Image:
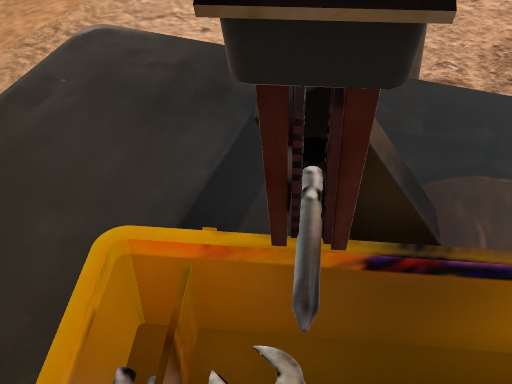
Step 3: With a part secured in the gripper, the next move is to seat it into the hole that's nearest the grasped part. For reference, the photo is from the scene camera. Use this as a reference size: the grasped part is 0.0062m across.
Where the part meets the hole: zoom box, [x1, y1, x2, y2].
[210, 110, 380, 280]
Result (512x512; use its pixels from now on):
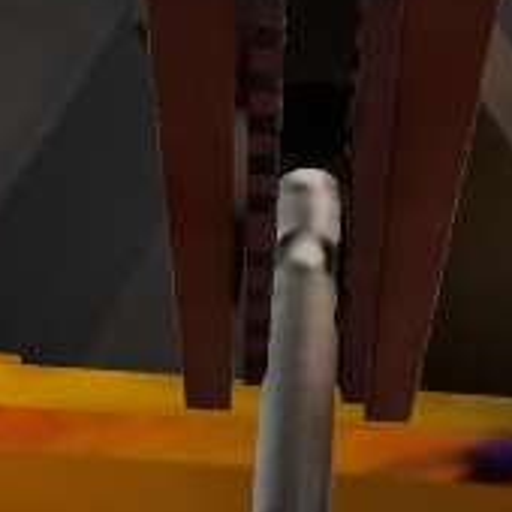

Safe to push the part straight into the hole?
Not yet. Shift the part 4.2 mm towards the camera. Then slide it straight in.

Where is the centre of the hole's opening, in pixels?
(312, 122)

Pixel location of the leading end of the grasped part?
(308, 191)

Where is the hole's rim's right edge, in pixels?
(366, 124)

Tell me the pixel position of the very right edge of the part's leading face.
(342, 192)

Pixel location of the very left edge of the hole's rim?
(259, 120)

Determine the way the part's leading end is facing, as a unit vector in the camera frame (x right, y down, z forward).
[0.10, -0.68, 0.72]

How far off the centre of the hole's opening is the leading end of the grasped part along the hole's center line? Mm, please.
5.2 mm

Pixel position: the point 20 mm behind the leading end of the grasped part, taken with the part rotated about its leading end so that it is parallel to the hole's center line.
(302, 342)

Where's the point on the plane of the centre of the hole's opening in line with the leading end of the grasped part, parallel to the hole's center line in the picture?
(310, 156)

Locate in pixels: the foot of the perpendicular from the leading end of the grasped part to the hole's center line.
(311, 157)

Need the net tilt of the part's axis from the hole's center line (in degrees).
0
